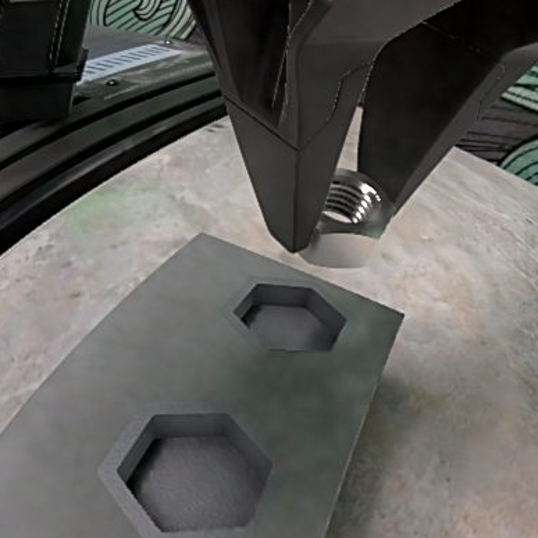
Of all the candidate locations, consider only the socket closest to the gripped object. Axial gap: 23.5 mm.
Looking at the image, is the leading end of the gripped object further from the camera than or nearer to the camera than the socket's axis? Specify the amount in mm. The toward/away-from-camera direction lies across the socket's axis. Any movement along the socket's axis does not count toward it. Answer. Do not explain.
5 mm further
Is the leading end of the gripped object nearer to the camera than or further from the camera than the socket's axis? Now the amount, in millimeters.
5 mm further
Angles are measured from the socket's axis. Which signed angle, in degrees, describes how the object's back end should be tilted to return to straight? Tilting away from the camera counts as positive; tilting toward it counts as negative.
+15°
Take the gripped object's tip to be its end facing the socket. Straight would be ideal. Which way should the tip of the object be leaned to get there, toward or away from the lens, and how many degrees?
Toward the lens, 15°
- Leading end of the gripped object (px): [329, 234]
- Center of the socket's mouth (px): [291, 315]
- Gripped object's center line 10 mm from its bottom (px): [342, 205]
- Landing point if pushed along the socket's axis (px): [305, 308]
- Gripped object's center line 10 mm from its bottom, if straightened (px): [342, 199]
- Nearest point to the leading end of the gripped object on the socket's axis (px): [315, 239]
